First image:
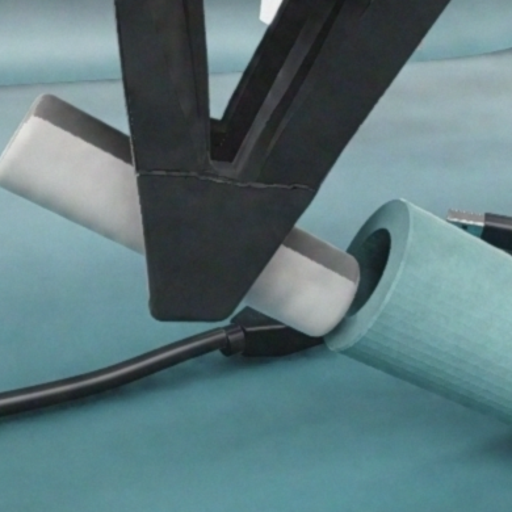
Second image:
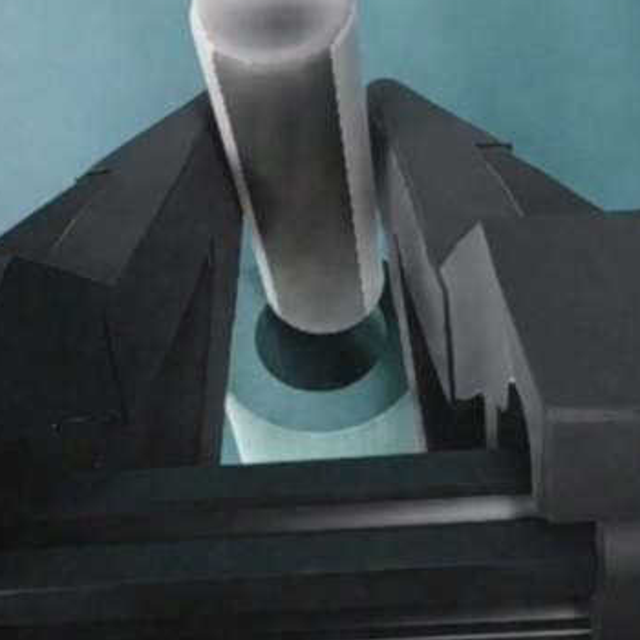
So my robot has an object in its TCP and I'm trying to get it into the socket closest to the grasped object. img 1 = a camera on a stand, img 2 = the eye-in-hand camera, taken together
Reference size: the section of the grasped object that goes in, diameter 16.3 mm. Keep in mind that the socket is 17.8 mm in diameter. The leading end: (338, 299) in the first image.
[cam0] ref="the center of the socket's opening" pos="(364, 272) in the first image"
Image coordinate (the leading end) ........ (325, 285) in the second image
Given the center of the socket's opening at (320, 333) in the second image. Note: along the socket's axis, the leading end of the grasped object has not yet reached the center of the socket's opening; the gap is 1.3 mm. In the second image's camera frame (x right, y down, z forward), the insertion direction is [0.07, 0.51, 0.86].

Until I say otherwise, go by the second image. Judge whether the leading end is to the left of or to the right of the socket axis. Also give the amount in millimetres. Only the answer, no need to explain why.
right, 1.5 mm
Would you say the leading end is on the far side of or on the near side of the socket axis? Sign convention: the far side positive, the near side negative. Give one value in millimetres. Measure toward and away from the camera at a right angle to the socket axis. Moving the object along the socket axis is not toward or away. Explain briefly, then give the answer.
The second image: leading end at (325, 285), socket at (320, 333)
The first image: leading end at (338, 299), socket at (364, 272)
Let g be the gap along the axis, d the offset away from the second image's camera, and s the offset to the right in the second image
s ≈ 1.5 mm
In the second image it looks 6.4 mm out along the axis: 0.48 g + 0.87 d - 0.01 s = 6.4
In the first image it looks 2.1 mm out along the axis: 0.94 g + 0.05 d + 0.34 s = 2.1
Solving: g = 1.3 mm, d = 6.6 mm
=> +6.6
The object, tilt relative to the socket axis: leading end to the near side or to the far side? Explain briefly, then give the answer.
If it were straight, the object would be seen about 31° from end-on
It's seen about 28° from end-on
Its tail end leans 31 - 28 = 3° to the near side, so its leading end points to the far side
=> far side
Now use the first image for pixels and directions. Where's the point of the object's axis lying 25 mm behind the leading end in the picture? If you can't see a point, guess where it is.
(214, 235)
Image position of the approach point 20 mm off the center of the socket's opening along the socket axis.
(263, 224)
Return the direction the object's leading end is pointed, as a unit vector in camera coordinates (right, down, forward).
[0.77, 0.46, 0.44]
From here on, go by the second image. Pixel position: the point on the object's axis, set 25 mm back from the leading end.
(308, 187)
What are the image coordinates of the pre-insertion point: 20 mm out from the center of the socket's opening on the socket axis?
(309, 254)
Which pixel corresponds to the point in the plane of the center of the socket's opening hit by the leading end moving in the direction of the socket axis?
(325, 290)
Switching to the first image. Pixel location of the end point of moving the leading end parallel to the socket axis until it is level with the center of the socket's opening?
(344, 301)
